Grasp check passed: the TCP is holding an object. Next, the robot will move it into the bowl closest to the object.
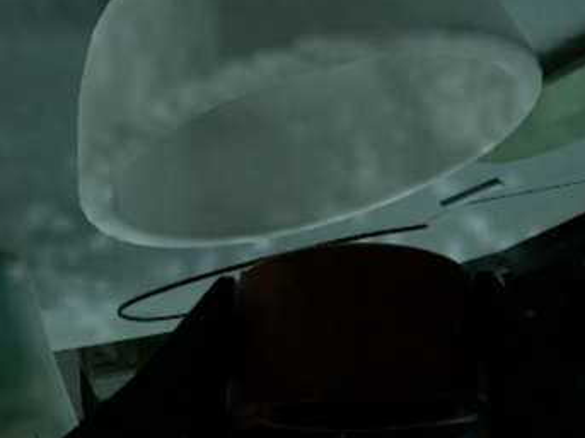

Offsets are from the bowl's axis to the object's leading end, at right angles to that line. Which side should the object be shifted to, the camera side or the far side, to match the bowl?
The camera side, 4.1 mm.

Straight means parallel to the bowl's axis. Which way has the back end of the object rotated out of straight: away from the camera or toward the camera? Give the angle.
Toward the camera, 18°

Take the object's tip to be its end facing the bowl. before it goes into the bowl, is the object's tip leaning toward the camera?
no

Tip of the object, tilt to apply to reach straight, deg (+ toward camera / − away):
18°

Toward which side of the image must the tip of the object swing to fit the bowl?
Left

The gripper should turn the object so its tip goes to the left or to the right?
So the tip goes to the left.

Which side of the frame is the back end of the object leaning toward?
Left

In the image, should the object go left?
No
